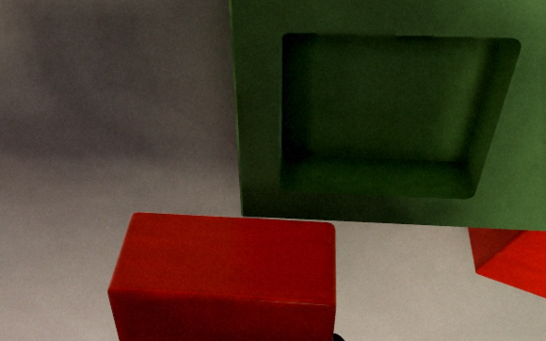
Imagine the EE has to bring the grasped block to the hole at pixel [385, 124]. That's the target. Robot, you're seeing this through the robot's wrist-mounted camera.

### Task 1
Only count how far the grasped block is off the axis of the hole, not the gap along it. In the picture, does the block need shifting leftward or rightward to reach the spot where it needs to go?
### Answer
It needs shifting rightward.

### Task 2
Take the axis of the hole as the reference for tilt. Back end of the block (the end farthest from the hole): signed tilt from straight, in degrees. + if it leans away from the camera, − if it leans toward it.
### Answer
-4°

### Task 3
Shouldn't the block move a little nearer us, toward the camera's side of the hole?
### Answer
Yes
